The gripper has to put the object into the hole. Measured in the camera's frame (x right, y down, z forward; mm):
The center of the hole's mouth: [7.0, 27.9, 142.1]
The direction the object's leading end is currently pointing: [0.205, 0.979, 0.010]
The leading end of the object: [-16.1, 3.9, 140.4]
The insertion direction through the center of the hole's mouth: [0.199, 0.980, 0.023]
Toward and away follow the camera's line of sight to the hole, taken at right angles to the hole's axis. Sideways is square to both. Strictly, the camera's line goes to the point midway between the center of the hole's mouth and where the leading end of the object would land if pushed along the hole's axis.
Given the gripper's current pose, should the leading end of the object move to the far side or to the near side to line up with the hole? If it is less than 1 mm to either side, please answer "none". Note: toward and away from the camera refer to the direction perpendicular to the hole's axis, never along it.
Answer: none
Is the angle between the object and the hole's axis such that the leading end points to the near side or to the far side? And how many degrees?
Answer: Near side, 1°
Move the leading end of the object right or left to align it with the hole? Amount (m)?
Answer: Right, 0.0179 m
